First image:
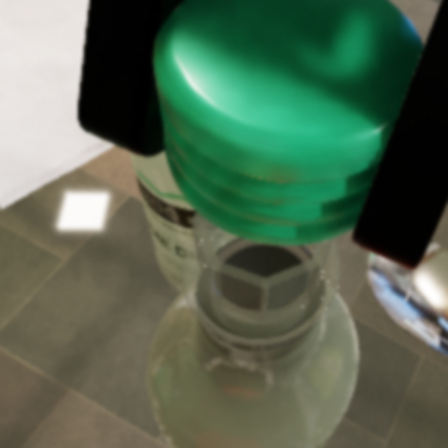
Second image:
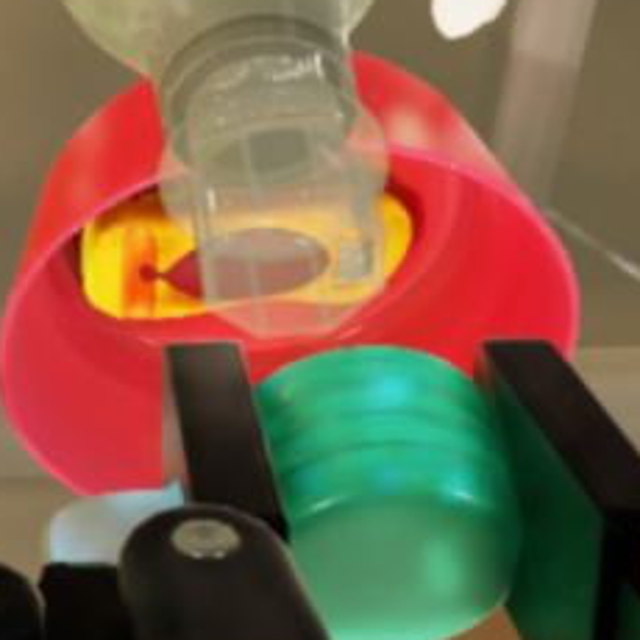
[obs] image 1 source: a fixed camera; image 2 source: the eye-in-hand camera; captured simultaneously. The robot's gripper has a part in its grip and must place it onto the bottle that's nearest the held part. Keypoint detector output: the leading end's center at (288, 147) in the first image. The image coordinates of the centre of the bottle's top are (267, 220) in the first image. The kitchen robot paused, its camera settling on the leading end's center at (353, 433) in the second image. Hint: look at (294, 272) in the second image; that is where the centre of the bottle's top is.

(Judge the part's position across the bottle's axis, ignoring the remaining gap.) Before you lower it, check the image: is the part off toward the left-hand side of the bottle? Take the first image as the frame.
No
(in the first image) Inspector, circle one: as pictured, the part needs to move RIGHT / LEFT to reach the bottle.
Left
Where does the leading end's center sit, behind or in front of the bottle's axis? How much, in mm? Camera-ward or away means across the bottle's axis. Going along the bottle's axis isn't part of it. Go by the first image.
1.9 mm in front
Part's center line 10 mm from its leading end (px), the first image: (295, 89)
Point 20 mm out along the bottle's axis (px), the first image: (272, 138)
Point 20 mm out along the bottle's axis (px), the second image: (326, 419)
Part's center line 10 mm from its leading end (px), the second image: (372, 517)
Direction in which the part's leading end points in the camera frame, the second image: [-0.03, -0.64, 0.77]
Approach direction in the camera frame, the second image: [-0.03, -0.65, 0.76]
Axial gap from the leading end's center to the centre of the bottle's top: 21.0 mm
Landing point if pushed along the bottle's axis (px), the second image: (317, 278)
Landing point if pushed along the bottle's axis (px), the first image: (279, 232)
